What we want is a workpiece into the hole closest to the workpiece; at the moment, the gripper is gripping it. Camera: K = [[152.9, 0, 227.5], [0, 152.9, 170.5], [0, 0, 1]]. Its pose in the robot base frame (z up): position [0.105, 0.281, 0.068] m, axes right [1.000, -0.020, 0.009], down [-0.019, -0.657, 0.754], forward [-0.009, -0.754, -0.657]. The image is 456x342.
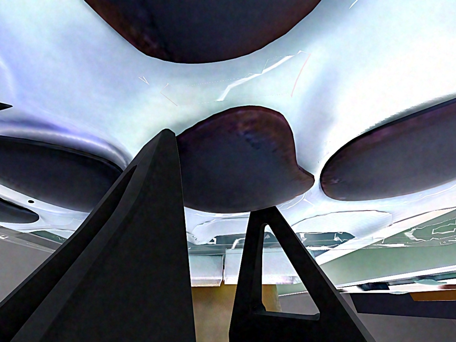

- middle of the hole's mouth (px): [230, 183]
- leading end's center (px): [230, 181]
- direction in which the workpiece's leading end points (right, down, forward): [-0.02, -0.83, 0.55]
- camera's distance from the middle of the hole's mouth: 9.4 cm
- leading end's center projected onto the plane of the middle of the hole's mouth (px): [230, 170]

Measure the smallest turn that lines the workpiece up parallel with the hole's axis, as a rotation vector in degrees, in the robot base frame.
[-8, 0, 0]

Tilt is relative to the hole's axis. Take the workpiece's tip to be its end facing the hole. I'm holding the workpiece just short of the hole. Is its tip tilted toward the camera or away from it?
Toward the camera.

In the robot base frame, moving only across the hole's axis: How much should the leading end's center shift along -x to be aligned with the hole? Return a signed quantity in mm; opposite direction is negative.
0.4

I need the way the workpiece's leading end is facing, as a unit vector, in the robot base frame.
[-0.01, 0.13, -0.99]

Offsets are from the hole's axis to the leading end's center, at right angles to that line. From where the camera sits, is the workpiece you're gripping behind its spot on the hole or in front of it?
In front

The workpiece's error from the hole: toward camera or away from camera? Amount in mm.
Toward camera, 12.6 mm.
